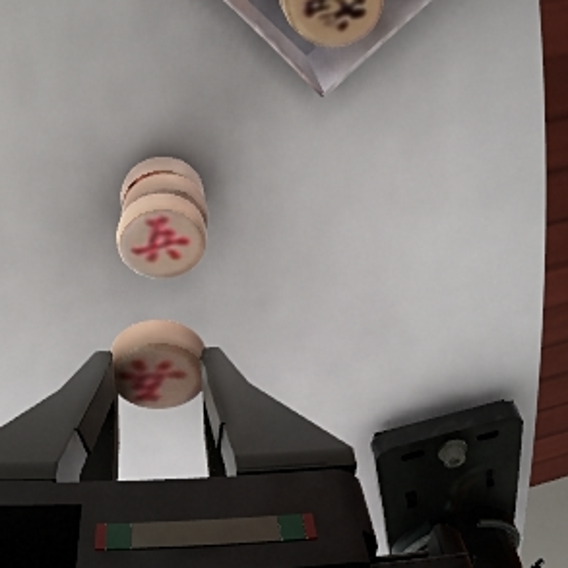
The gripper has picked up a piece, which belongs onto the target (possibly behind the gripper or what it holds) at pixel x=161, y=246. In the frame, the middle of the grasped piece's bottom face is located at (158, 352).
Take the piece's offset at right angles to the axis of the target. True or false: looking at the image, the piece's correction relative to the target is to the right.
True
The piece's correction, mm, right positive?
1 mm
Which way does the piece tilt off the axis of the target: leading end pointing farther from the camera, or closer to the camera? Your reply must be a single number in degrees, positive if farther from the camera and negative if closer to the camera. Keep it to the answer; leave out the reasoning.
-1
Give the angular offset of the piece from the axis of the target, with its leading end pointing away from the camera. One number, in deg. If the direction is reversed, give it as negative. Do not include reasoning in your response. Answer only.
-1
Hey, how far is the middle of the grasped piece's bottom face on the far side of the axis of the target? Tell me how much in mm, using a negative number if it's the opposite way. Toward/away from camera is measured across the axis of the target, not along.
12
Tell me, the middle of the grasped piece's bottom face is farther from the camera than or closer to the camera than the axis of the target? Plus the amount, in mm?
farther, 12 mm
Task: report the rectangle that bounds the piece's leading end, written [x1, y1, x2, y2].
[110, 316, 206, 385]
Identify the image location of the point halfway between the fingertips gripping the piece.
(158, 369)
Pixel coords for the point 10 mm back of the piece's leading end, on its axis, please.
(158, 379)
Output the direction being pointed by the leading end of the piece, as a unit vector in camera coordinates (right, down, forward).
[-0.08, -0.66, 0.75]
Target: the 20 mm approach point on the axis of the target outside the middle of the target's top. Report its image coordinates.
(162, 289)
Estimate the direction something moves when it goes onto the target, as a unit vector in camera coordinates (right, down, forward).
[-0.08, -0.64, 0.76]
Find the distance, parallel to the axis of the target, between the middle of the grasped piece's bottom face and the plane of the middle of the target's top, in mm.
32 mm
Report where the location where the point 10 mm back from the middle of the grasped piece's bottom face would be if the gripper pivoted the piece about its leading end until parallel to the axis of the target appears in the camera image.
(158, 378)
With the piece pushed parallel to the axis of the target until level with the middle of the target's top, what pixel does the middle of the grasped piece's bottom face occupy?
(158, 280)
